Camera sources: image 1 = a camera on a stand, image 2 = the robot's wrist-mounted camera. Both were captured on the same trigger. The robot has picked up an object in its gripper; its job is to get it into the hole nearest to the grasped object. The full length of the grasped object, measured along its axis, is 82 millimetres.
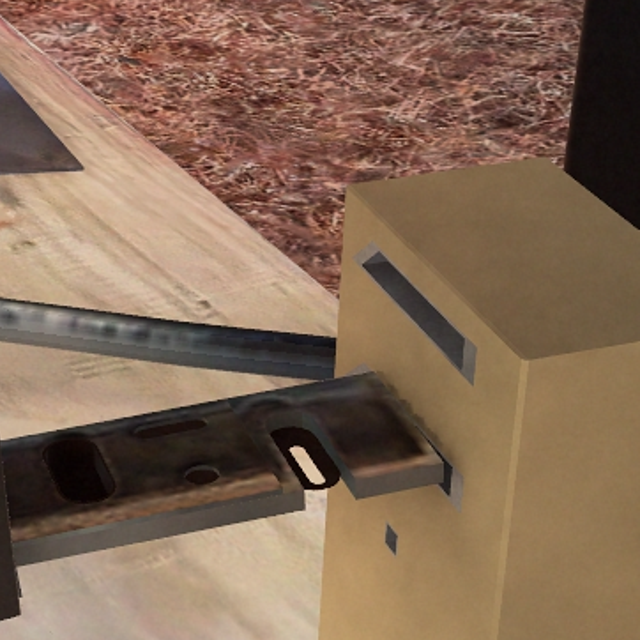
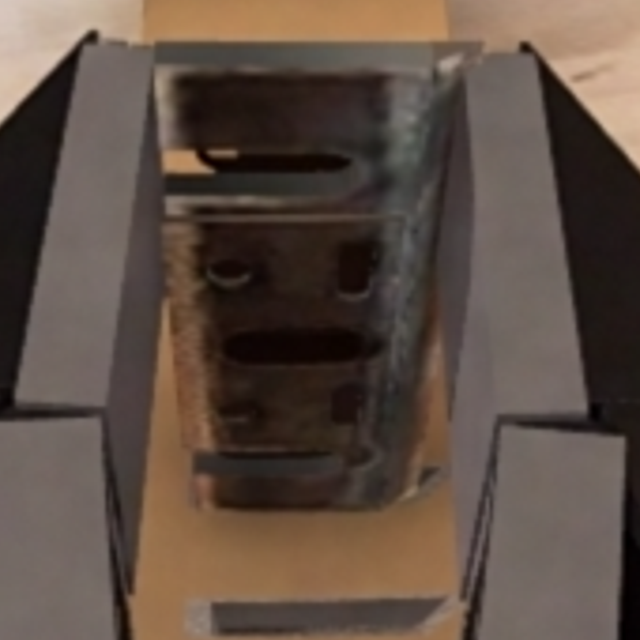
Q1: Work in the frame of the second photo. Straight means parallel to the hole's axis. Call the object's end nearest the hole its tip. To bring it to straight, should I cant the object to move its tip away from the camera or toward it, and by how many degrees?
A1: Tip away from the camera, 3°

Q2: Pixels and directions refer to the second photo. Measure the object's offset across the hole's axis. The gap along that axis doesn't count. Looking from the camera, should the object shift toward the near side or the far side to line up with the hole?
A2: Far side

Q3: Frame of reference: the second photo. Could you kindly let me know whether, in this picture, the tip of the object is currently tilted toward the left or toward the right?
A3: The tip is tilted toward the left.

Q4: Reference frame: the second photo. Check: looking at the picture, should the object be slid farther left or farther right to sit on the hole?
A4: Farther right
